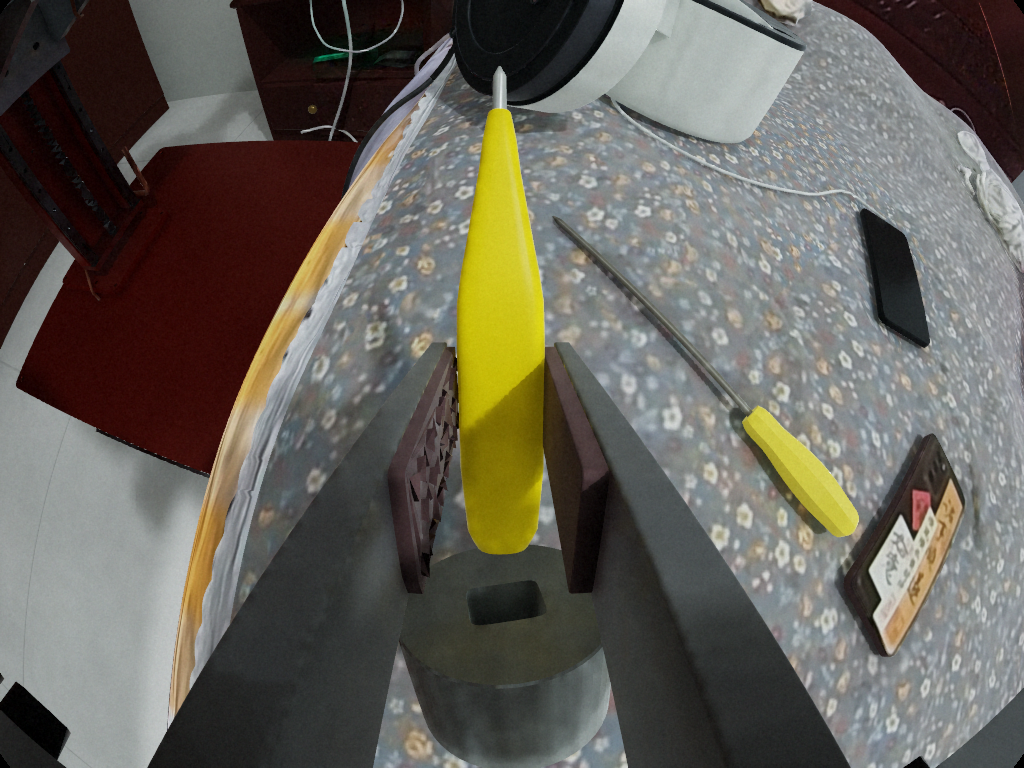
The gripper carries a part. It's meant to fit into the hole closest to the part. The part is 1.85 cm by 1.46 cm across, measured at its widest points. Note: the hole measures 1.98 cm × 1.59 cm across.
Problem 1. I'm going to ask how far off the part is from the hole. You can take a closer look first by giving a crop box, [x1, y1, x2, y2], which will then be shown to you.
[290, 300, 680, 690]
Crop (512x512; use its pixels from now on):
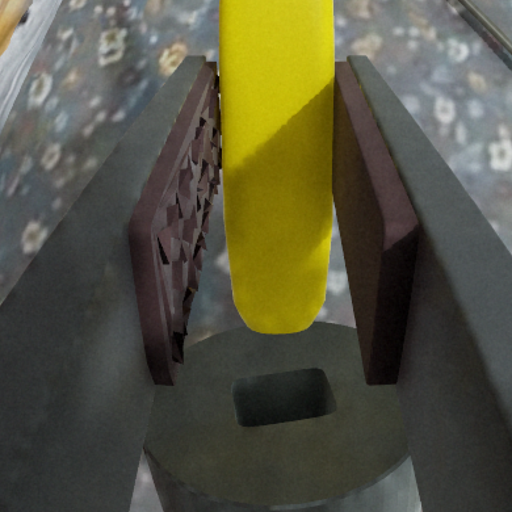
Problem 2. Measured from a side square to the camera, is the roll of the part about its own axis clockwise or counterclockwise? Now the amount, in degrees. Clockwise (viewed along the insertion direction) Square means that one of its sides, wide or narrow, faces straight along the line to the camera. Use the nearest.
Counterclockwise, 2 degrees
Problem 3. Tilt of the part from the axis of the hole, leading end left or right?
Left
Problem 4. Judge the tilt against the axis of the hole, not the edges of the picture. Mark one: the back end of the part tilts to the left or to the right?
right
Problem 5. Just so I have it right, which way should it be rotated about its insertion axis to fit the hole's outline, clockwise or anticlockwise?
Anticlockwise
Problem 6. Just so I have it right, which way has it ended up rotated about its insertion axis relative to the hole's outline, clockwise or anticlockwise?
Clockwise
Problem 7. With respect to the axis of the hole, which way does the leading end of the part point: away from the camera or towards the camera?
Away
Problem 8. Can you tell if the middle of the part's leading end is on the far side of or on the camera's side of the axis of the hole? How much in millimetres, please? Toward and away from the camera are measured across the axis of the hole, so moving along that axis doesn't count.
Far side, 5 mm
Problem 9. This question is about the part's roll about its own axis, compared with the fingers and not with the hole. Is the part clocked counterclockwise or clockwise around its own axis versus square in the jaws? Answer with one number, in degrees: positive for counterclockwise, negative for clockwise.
+3
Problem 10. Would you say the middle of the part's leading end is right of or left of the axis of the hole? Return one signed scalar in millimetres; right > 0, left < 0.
+1
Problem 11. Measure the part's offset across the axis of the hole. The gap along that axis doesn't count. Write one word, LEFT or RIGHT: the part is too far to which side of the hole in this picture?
RIGHT
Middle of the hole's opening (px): [282, 396]
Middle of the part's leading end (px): [278, 318]
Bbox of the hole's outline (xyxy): [230, 365, 340, 429]
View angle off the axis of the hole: 50 degrees
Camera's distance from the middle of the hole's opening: 11.9 cm
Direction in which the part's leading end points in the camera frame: [0.00, 0.96, 0.27]
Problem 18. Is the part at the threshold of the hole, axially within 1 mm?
No
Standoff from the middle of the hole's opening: 16 mm
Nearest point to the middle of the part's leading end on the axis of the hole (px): [276, 333]
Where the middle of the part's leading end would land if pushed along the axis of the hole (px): [284, 380]
